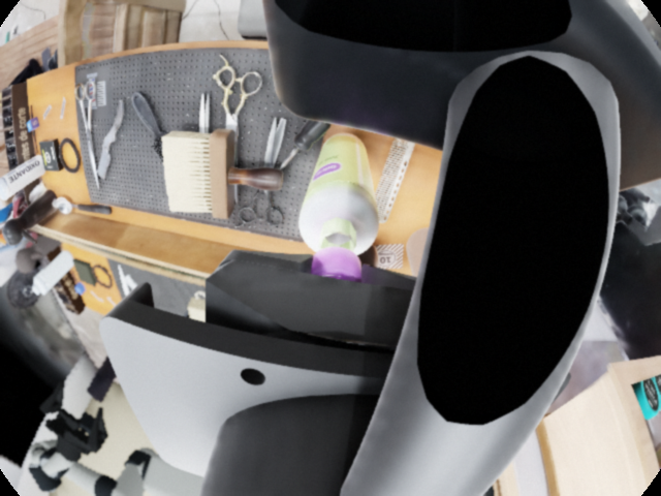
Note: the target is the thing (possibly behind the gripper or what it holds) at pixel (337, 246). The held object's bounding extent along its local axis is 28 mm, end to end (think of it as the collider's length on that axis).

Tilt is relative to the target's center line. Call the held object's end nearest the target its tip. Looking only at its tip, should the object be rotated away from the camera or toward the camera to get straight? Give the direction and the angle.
Away from the camera, 6.7°
